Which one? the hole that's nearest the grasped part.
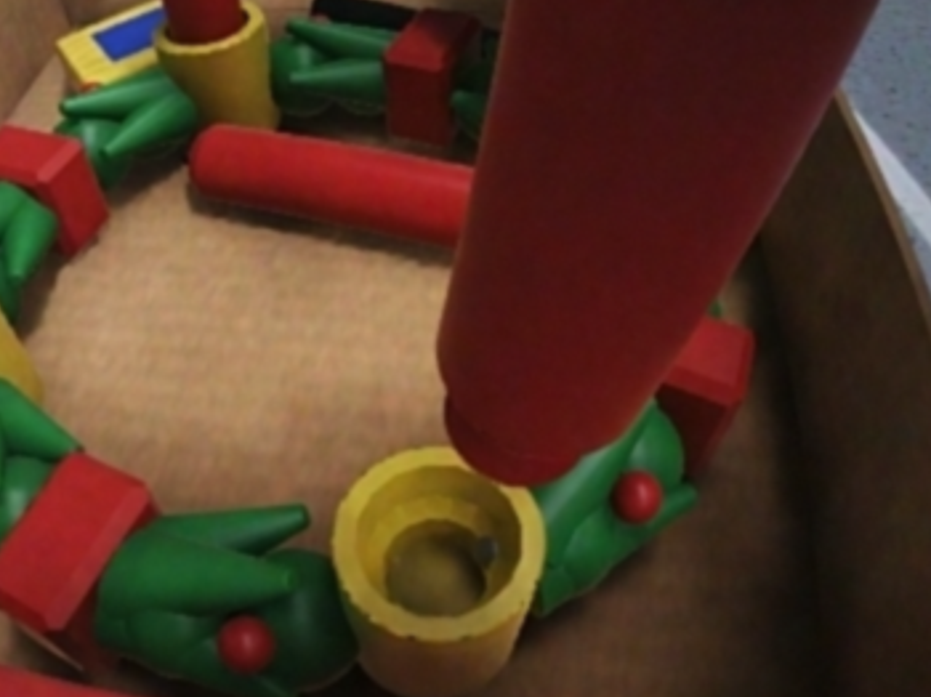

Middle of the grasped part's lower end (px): [512, 427]
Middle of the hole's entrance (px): [438, 538]
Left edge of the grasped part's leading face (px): [441, 414]
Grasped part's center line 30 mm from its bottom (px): [628, 154]
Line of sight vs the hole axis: 25°
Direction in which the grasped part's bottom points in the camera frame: [0.02, 0.50, 0.86]
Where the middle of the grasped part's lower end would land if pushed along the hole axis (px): [488, 552]
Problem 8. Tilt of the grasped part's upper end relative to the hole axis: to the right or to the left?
Right
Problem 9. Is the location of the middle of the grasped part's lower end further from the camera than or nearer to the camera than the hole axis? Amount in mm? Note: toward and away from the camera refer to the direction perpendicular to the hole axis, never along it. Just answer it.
Nearer, 0.9 mm
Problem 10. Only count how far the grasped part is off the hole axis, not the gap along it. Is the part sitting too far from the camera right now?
No
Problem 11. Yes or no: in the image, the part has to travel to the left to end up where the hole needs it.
Yes
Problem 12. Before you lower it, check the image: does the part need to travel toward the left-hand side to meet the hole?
Yes
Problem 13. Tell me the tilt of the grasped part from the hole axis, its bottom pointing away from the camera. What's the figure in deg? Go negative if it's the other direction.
3
